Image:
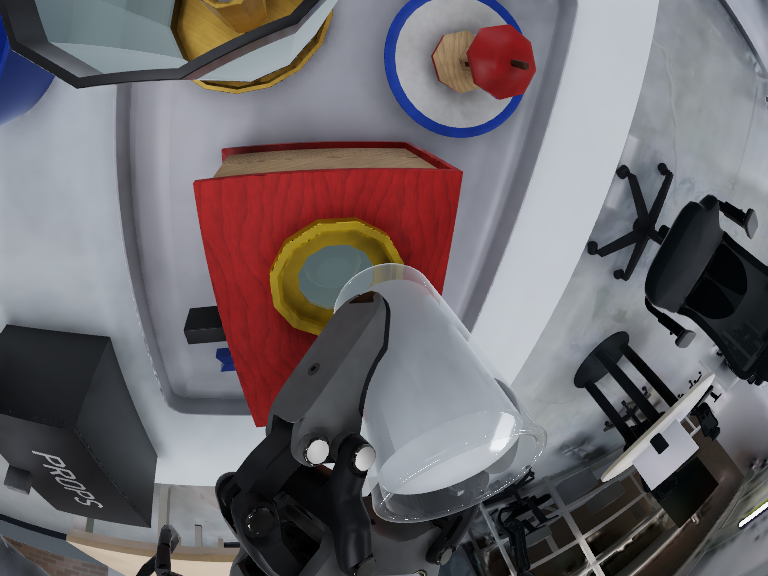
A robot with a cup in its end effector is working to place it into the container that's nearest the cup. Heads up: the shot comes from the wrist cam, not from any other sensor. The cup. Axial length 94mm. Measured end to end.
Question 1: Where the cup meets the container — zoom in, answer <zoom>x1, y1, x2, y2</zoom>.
<zoom>160, 140, 590, 570</zoom>
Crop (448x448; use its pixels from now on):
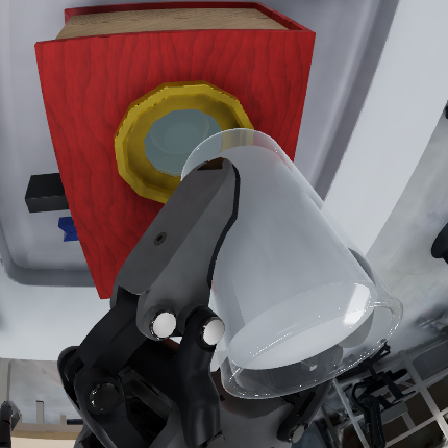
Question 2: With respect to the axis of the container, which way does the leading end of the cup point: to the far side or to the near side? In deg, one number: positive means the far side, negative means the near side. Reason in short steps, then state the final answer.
Leading end at [232, 172]
50 mm back along its center line: [270, 253]
If it were straight, that would be at [270, 255]
The difference has a component of 1.8 px to the near side
At about 1.61 px/mm, that's 1.8 / 1.61 = 1.1 mm
Its back end leans asin(1.1 / 50) = 1° that way, so its leading end points to the far side
=> +1
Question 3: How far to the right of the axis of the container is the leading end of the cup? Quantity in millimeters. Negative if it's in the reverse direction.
+16.3
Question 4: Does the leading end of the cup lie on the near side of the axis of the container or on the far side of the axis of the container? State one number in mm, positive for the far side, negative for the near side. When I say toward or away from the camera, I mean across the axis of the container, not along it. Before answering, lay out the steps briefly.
Leading end at [232, 172], container at [185, 151]
Gap along the axis ≈ 5.8 mm
Pushed straight in, it lands at [229, 165]
Its miss has a component of 28.9 px to the far side
Scale that way ≈ 1.76 px/mm
Offset = 28.9 / 1.76 = 16.4 mm
=> +16.4
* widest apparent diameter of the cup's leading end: 103 px
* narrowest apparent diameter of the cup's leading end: 80 px
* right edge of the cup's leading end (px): [280, 154]
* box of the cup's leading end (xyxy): [181, 127, 280, 211]
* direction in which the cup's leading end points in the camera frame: [-0.26, -0.53, 0.80]
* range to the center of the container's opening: 15.8 cm
